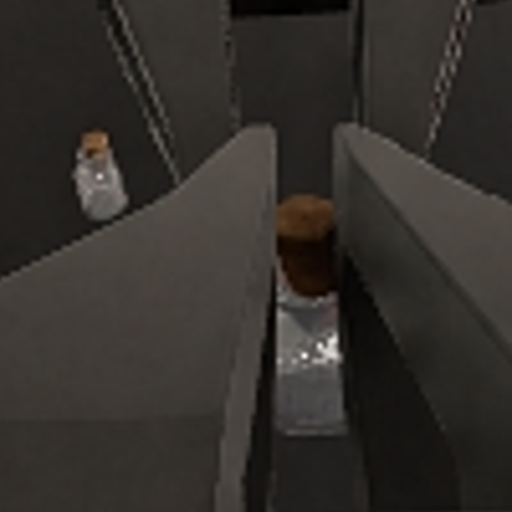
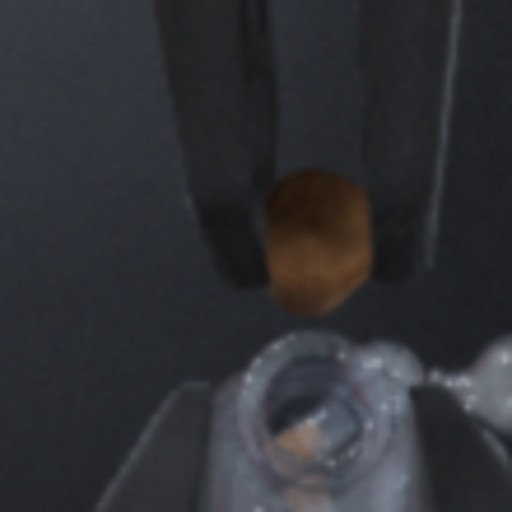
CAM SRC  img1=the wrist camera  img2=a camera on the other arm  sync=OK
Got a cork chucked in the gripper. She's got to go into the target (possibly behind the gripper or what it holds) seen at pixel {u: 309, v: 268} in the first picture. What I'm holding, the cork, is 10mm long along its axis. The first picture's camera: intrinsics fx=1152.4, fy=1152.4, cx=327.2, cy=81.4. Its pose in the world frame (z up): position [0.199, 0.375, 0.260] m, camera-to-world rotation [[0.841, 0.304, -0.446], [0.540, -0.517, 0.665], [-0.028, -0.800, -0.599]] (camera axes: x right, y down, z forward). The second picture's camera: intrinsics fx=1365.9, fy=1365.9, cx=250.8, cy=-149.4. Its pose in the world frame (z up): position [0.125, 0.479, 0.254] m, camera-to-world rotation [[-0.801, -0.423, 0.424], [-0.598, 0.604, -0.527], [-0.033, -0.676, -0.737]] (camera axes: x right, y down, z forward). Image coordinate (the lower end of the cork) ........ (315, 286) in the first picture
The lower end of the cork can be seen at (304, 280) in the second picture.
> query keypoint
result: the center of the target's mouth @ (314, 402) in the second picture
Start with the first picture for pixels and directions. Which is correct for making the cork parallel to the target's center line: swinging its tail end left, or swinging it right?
right
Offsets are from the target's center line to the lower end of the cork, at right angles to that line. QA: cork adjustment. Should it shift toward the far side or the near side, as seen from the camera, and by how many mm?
Far side, 7 mm
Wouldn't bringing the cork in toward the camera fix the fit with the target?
No
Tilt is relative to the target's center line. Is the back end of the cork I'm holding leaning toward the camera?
No.
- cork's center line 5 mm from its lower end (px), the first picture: (308, 251)
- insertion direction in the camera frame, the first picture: [0.03, 0.80, 0.60]
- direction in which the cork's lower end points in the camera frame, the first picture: [0.15, 0.83, 0.53]
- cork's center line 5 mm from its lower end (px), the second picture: (313, 251)
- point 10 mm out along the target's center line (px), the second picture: (315, 339)
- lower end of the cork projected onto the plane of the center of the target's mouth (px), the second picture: (304, 306)
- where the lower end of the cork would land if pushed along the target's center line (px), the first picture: (317, 311)
